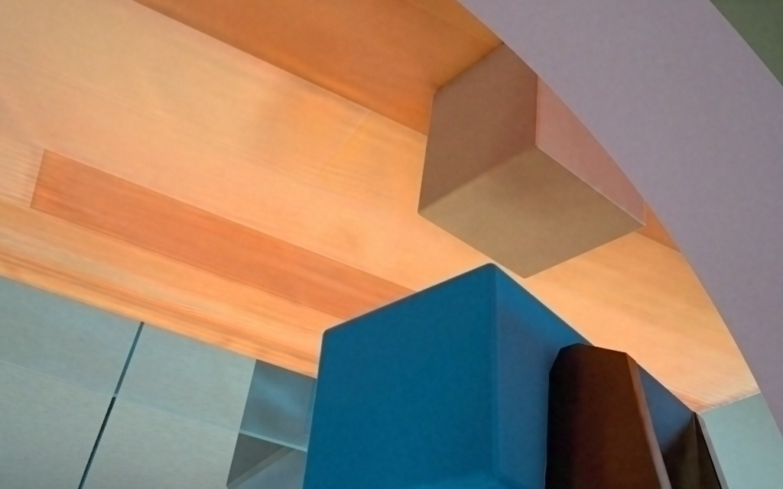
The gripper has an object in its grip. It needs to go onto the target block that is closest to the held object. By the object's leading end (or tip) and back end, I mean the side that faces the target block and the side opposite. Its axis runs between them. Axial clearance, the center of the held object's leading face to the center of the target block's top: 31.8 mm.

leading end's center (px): (523, 381)
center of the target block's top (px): (529, 220)
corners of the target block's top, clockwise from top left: (413, 213), (535, 142), (650, 227), (524, 281)
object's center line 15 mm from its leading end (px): (527, 474)
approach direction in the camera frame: [0.13, -0.83, 0.55]
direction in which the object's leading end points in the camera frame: [0.06, -0.80, 0.60]
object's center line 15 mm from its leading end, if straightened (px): (519, 476)
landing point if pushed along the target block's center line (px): (529, 216)

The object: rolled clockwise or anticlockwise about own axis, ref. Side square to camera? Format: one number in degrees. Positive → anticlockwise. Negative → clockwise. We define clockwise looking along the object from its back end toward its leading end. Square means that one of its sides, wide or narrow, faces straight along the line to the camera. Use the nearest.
32.0

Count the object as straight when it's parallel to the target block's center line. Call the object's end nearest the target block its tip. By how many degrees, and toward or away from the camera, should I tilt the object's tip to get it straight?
2.7 degrees, toward the camera.

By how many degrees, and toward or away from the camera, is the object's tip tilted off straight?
2.7 degrees, away from the camera.

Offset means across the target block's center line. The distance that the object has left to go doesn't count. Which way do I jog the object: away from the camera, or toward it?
away

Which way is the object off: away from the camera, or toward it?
toward

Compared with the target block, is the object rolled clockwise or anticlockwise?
clockwise

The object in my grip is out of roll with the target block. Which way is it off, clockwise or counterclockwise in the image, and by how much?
Clockwise, by 9.0°.

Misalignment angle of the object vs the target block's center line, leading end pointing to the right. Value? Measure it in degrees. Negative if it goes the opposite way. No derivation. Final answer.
-4.0

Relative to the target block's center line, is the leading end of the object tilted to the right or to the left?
left
